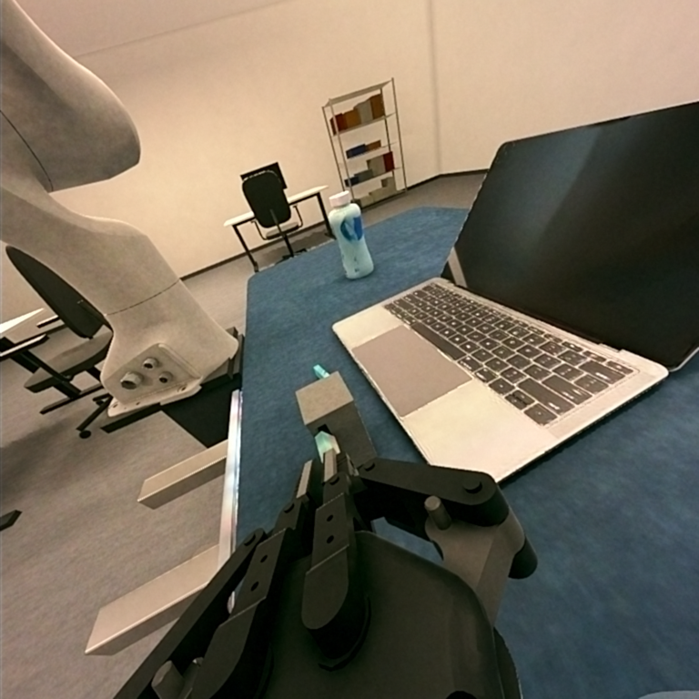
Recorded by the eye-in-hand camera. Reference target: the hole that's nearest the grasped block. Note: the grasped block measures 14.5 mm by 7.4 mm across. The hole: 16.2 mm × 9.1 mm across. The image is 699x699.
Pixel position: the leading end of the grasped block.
(324, 436)
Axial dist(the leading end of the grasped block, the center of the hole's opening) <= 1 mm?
Yes
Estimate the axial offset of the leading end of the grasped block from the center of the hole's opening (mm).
0.8
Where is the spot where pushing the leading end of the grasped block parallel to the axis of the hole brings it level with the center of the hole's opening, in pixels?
(324, 436)
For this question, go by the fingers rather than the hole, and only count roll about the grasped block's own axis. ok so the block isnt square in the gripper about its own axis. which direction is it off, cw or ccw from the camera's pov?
ccw
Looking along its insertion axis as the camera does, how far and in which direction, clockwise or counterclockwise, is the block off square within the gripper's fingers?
It's 20° counterclockwise off square in the fingers.
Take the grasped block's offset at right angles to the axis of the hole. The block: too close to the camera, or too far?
Too far
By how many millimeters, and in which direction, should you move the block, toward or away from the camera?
4.4 mm toward the camera
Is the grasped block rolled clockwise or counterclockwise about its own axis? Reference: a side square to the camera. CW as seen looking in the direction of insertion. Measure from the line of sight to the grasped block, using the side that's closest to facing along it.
Counterclockwise
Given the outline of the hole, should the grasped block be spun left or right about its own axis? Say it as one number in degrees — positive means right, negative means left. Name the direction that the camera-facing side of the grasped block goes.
27
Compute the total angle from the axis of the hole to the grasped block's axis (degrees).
2
